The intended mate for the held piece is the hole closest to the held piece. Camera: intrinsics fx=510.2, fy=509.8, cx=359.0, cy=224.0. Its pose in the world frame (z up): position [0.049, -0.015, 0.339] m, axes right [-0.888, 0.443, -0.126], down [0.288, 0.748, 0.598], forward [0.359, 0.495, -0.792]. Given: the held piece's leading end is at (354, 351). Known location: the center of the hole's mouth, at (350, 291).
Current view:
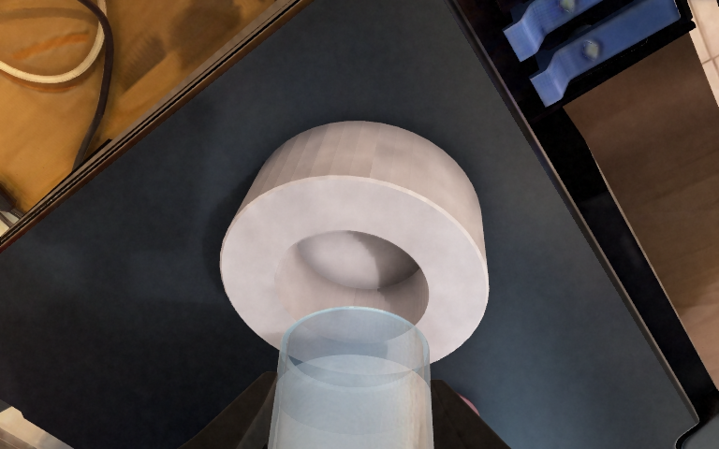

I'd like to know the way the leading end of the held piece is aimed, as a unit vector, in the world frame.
[0.05, -0.13, -0.99]

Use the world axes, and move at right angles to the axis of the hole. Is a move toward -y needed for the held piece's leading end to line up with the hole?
yes

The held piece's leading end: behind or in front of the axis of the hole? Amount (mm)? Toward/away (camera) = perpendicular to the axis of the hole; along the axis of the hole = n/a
behind, 7 mm

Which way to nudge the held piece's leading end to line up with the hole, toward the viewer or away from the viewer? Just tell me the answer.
toward

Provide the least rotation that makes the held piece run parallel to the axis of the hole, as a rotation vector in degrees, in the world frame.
[7, 3, 0]

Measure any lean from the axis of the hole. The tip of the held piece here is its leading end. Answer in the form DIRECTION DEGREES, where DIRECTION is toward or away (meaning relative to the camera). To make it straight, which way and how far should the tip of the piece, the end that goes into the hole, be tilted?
away 5

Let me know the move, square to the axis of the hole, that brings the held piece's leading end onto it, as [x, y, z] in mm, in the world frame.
[-1.1, -8.0, 0.0]

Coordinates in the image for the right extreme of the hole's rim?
(427, 306)

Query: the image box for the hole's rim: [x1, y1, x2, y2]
[274, 230, 428, 343]

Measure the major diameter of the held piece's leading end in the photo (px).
149 px

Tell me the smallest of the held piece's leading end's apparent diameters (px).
85 px

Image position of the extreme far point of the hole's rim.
(342, 341)

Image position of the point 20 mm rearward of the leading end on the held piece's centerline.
(351, 434)

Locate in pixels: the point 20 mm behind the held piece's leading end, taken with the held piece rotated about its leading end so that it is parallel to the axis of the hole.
(341, 428)

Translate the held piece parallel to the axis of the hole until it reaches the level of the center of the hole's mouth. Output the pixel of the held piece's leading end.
(360, 314)
